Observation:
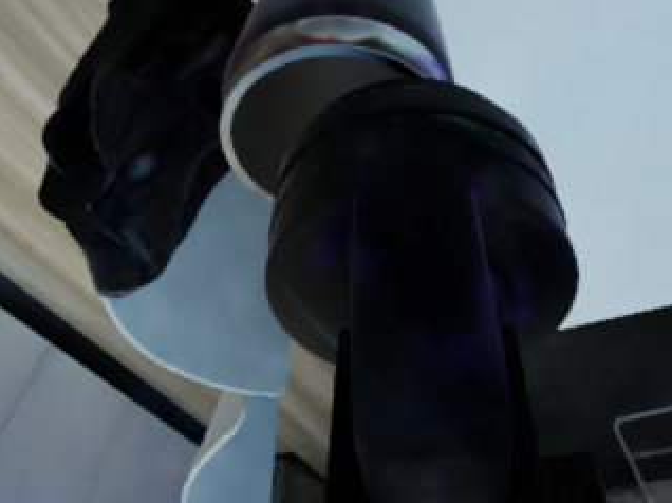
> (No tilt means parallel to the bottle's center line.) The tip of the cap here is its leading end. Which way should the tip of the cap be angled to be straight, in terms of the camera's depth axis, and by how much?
Toward the camera, 2°
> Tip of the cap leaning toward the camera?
No
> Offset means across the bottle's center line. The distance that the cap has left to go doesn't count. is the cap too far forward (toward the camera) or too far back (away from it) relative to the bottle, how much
too far forward, 1.4 mm
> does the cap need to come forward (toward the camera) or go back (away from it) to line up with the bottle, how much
back, 1.4 mm
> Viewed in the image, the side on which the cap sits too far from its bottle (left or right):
Right
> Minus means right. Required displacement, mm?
23.4 mm
